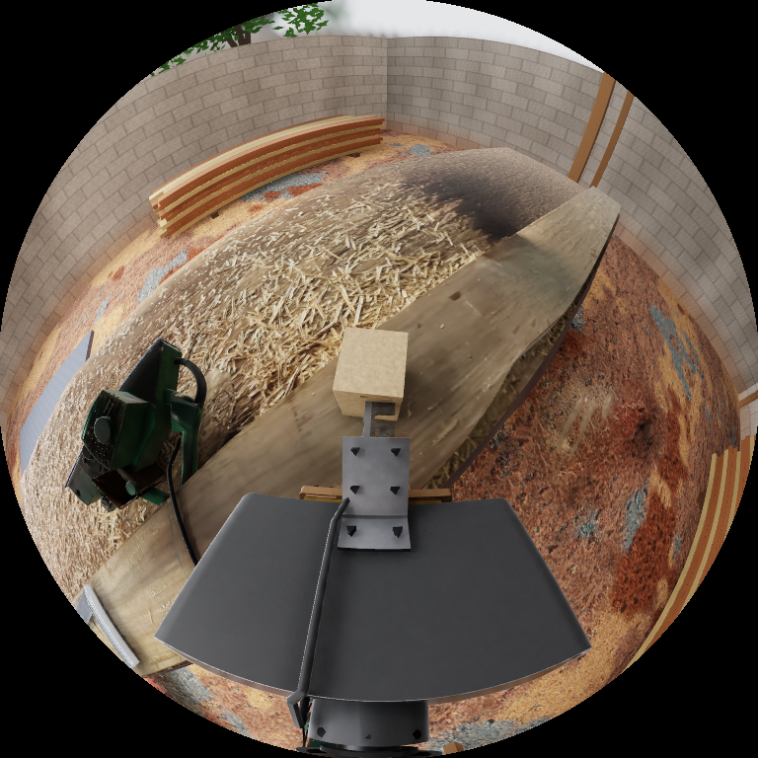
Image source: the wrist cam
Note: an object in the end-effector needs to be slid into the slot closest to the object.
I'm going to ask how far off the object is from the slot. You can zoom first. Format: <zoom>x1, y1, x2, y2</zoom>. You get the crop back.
<zoom>350, 370, 450, 470</zoom>
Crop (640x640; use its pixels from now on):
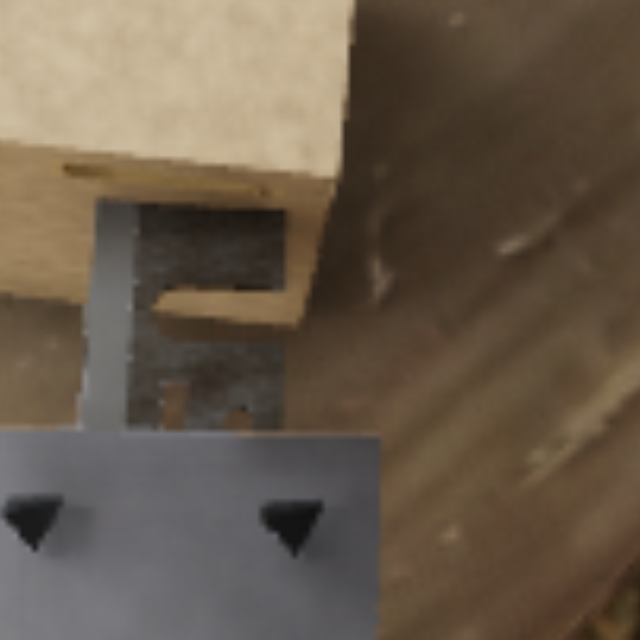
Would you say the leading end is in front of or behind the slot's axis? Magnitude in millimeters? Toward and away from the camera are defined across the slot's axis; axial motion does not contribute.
Unclear from this view: probably between 1.0 mm in front and 10.0 mm behind. A closer look or another angle would help.
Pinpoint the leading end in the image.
x=191, y=206
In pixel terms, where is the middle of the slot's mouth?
x=166, y=180
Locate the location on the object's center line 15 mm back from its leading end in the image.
x=186, y=317
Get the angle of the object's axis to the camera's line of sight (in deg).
68
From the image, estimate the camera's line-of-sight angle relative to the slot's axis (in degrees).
70
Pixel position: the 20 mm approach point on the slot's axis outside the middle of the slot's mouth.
x=147, y=331
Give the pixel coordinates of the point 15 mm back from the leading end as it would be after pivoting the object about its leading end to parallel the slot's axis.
x=177, y=318
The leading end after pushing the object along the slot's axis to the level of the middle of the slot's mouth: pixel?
x=193, y=189
